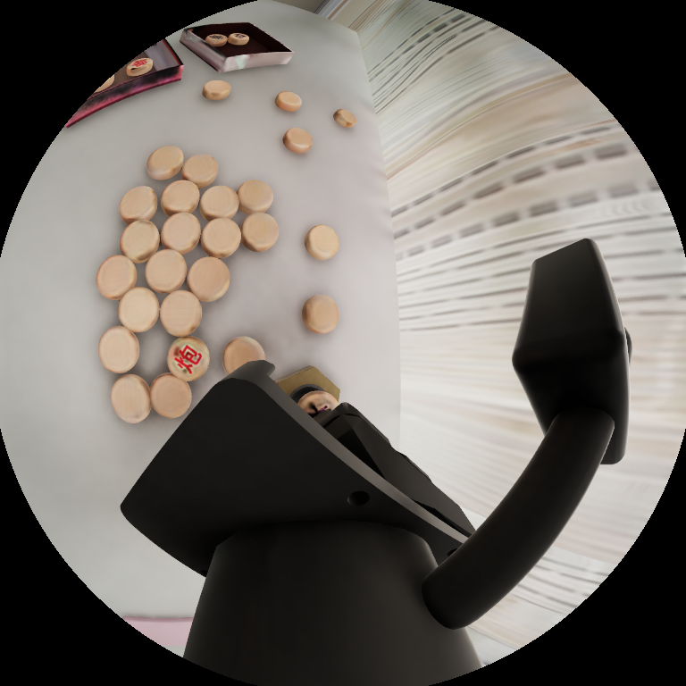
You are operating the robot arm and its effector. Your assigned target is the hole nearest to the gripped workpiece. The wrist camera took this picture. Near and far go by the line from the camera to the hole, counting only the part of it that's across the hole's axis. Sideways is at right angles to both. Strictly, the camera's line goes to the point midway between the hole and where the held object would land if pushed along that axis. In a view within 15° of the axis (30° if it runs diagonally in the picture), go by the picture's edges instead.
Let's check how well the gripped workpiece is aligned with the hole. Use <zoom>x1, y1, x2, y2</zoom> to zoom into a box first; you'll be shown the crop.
<zoom>260, 360, 360, 460</zoom>
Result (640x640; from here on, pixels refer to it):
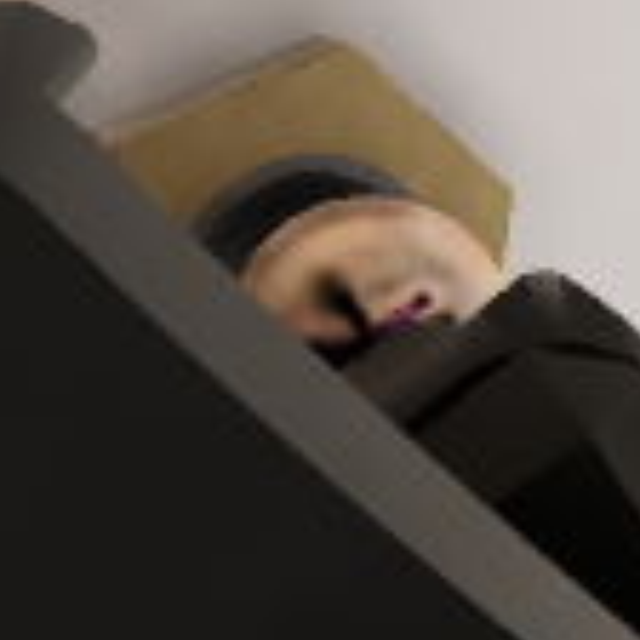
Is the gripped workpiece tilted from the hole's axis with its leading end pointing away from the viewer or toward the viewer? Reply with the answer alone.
Away
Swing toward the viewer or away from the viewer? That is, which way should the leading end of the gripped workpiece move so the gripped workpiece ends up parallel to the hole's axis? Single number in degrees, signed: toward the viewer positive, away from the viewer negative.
16
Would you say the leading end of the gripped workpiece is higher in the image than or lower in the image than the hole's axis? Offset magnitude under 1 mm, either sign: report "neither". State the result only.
neither
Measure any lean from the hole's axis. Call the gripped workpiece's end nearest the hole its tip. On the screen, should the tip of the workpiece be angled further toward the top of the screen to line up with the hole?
No
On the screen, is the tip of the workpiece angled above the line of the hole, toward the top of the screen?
Yes
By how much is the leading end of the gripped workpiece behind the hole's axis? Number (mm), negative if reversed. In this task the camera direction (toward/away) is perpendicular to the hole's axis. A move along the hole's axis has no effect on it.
0
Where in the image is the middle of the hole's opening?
(310, 299)
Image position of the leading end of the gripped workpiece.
(362, 321)
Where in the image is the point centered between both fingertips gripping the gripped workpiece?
(393, 386)
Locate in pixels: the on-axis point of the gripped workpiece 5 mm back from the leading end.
(372, 333)
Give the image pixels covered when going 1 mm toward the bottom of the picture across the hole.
9.2
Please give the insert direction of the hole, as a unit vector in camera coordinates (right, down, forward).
[-0.56, 0.01, 0.83]
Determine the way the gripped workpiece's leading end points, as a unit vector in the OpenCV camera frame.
[-0.29, 0.03, 0.96]
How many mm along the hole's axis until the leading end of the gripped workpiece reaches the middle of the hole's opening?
11 mm
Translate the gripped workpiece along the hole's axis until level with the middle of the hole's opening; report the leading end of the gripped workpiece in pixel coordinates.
(312, 297)
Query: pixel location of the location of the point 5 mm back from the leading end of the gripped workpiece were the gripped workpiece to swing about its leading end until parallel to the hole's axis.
(386, 332)
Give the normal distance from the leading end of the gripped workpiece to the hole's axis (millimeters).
0
